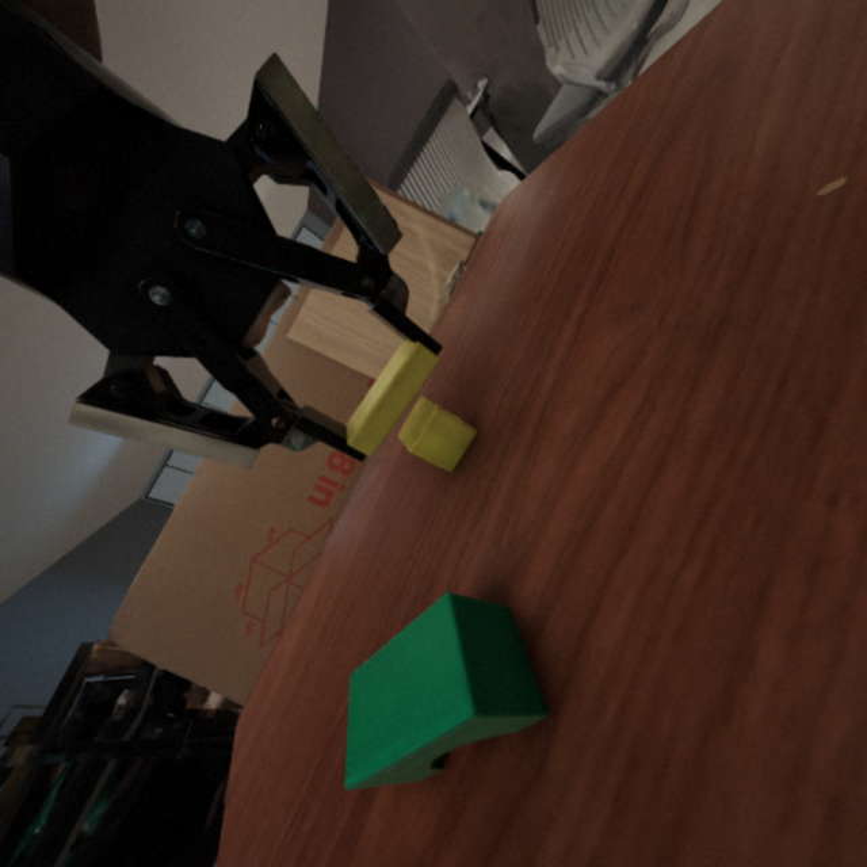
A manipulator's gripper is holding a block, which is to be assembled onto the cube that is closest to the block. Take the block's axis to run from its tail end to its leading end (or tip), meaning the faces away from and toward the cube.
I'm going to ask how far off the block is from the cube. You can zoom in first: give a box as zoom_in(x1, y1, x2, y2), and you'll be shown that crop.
zoom_in(320, 360, 470, 510)
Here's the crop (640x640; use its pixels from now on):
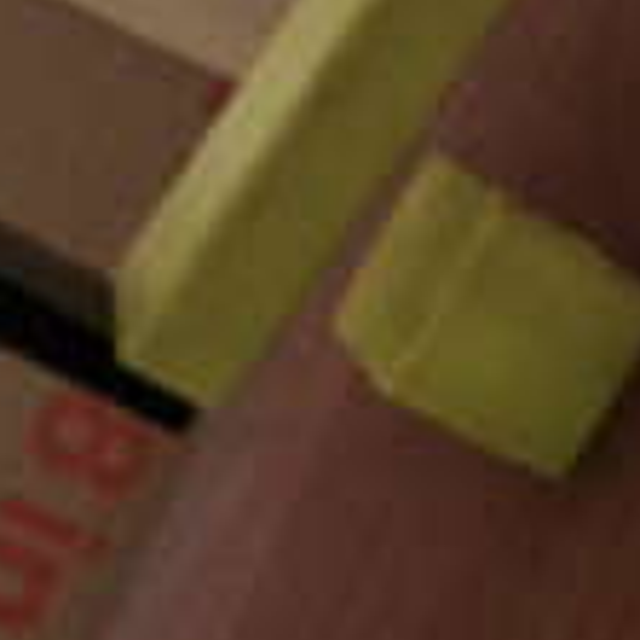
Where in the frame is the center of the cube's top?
[406, 265]
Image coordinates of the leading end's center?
[343, 183]
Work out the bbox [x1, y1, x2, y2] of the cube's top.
[324, 150, 503, 398]
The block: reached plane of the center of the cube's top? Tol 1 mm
no
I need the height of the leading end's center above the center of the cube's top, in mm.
14
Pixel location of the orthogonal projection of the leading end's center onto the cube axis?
[317, 215]
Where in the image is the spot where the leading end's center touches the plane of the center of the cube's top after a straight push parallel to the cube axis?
[433, 235]
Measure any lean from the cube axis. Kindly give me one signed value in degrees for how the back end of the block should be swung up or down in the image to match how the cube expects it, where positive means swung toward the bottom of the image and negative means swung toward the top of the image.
+4°
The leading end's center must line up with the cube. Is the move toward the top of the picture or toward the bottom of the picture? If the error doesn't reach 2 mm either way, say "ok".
down
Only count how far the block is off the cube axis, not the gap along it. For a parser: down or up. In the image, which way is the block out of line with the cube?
up
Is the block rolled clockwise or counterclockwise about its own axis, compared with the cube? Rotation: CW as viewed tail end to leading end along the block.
clockwise
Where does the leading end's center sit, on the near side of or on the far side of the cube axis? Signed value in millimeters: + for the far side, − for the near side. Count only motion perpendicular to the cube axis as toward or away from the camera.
-3
